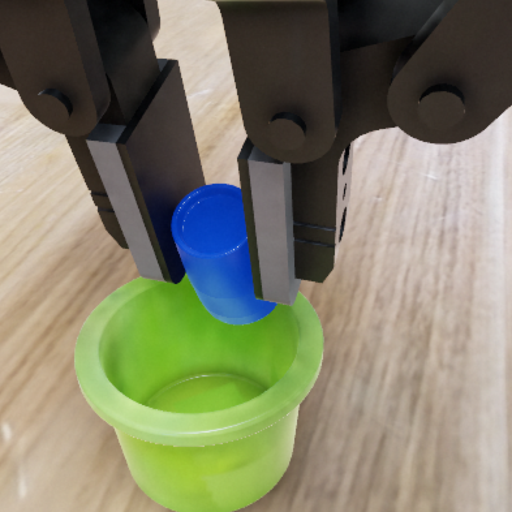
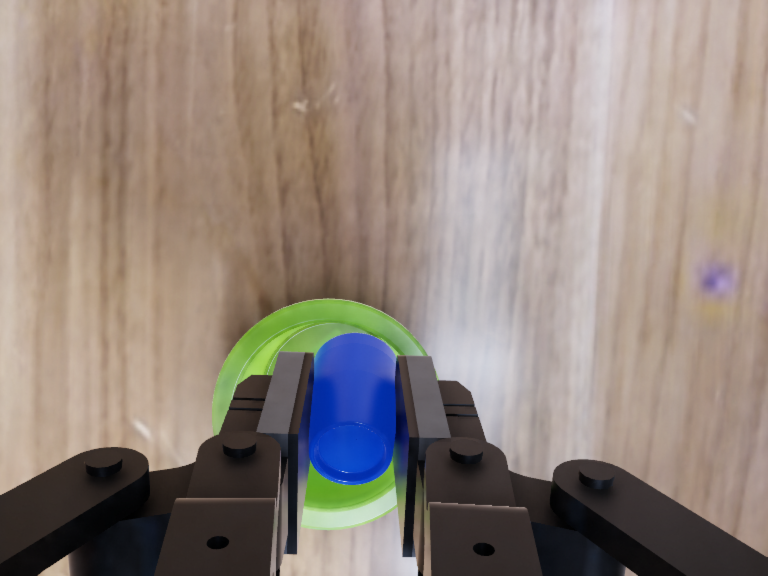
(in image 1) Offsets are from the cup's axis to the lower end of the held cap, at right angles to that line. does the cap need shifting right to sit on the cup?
no
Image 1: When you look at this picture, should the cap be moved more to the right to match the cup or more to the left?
left
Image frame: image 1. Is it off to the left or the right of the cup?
right
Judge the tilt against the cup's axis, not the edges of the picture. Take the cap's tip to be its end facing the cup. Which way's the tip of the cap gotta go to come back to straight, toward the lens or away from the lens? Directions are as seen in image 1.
Toward
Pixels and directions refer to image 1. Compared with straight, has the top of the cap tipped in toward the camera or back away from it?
It has tipped 25 degrees in toward the camera.
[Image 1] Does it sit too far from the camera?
Yes.
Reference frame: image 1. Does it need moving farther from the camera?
No.
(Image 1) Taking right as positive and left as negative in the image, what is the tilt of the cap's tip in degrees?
11°
